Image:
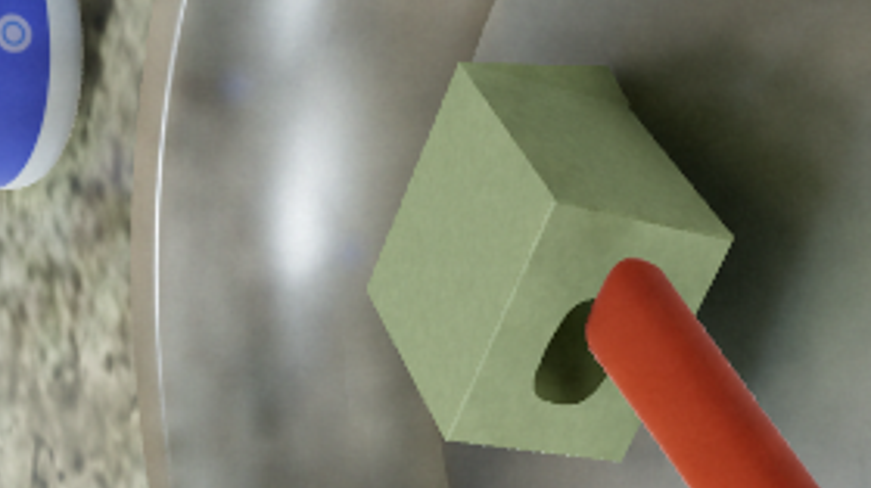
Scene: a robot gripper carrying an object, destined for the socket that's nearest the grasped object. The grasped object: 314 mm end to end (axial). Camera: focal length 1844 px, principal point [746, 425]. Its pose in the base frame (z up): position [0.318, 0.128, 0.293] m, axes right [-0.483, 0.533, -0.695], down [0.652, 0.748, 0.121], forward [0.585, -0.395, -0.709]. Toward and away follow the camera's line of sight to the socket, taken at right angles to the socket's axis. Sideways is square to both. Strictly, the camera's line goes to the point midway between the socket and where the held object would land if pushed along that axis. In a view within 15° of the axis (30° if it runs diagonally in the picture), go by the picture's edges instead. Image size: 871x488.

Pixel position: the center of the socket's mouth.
[581, 352]

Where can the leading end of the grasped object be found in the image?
[611, 290]

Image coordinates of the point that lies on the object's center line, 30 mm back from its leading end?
[691, 401]

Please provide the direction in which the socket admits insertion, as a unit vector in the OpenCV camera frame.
[-0.42, -0.59, 0.69]

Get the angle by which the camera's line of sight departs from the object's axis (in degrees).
39 deg

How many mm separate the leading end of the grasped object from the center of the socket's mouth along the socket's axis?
14.4 mm

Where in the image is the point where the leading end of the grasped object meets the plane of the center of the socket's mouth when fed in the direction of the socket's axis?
[577, 241]

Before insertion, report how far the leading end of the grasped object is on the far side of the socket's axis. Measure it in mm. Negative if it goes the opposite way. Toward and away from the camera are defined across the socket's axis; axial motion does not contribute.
-19.8

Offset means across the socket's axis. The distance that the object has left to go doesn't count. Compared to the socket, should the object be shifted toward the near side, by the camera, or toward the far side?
Toward the far side, 19.8 mm.

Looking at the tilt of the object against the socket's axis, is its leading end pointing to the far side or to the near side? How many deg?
Far side, 1 deg

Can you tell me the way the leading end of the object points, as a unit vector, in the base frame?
[0.25, -0.93, -0.28]

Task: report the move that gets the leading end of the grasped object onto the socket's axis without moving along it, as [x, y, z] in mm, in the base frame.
[19.4, 6.8, -7.5]

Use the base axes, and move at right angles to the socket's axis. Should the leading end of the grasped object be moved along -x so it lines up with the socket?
No

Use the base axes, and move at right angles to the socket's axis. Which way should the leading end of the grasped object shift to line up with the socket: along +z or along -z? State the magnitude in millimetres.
-z, 7.5 mm
